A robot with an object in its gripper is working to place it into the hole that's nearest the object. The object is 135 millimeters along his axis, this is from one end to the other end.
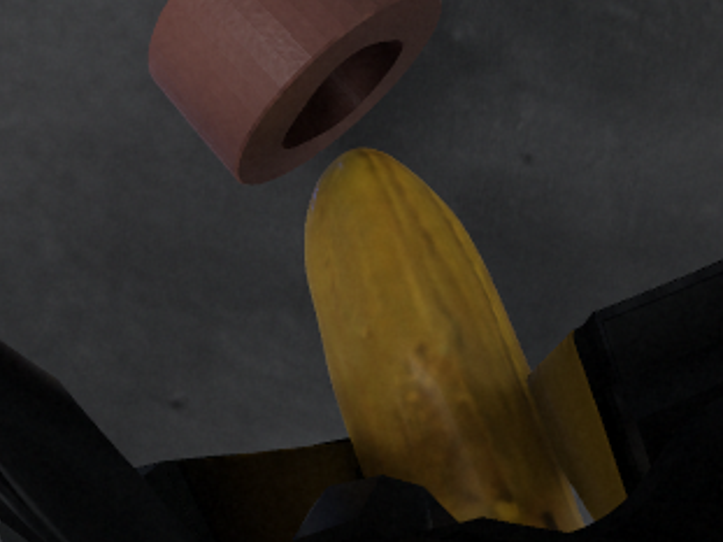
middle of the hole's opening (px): (343, 93)
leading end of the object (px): (346, 153)
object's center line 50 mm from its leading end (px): (434, 381)
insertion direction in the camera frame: [-0.67, -0.73, 0.10]
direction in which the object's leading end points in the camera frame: [-0.36, -0.90, 0.25]
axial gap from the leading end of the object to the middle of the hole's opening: 11 mm
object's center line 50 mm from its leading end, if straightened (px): (508, 331)
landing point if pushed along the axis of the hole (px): (310, 114)

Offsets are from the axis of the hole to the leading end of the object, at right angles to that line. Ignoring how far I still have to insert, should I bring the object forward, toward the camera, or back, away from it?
I should bring it back.

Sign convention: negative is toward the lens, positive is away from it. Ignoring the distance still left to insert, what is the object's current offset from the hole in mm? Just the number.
-6

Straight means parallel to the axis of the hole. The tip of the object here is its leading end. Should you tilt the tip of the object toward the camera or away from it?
toward

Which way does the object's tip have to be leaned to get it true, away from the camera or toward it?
Toward

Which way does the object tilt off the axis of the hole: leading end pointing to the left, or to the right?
right
